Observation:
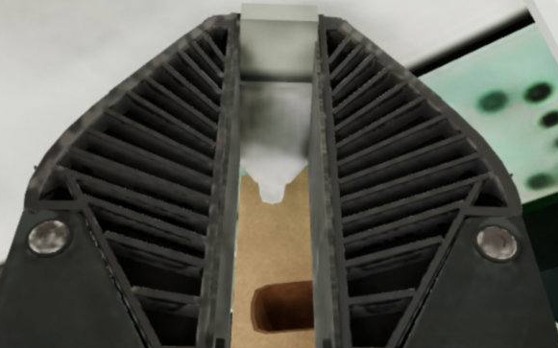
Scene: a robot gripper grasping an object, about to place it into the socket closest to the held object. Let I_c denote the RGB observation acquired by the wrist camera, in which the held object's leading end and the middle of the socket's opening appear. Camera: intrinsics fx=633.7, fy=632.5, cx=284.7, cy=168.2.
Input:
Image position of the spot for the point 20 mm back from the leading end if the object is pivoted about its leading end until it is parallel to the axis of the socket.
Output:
(251, 123)
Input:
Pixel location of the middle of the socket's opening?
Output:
(297, 305)
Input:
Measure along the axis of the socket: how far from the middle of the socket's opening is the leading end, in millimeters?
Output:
24.0 mm
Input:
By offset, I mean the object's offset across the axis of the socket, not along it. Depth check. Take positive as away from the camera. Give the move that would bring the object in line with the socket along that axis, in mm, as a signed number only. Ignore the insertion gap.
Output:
-11.7
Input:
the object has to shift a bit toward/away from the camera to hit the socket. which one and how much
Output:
toward, 11.7 mm
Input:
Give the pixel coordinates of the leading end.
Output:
(271, 195)
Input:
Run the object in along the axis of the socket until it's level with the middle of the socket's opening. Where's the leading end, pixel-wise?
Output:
(290, 262)
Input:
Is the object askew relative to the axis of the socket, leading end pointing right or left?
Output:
Left
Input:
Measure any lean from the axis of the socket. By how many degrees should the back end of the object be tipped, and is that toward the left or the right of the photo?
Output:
11.8°, toward the left.
